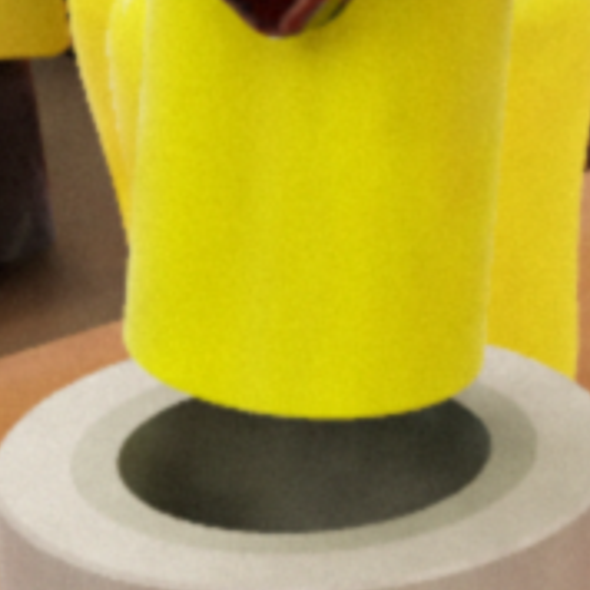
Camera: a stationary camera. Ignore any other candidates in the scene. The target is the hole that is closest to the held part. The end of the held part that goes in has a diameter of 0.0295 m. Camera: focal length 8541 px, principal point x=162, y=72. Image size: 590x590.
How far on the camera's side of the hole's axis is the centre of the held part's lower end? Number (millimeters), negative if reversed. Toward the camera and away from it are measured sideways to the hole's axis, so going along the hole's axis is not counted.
-3.2
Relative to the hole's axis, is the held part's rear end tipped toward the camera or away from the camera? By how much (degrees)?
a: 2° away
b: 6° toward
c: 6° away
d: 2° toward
a
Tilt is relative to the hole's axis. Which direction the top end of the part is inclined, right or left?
It is inclined to the right.
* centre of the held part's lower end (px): x=303, y=351
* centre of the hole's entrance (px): x=304, y=453
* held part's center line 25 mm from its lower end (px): x=324, y=62
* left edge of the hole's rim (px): x=115, y=464
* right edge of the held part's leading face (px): x=484, y=361
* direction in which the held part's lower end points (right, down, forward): [-0.06, 0.94, 0.34]
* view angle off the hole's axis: 65°
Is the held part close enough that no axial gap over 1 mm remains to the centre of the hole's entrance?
no
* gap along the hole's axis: 7.6 mm
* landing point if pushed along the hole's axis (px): x=308, y=436
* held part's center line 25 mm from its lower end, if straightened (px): x=286, y=66
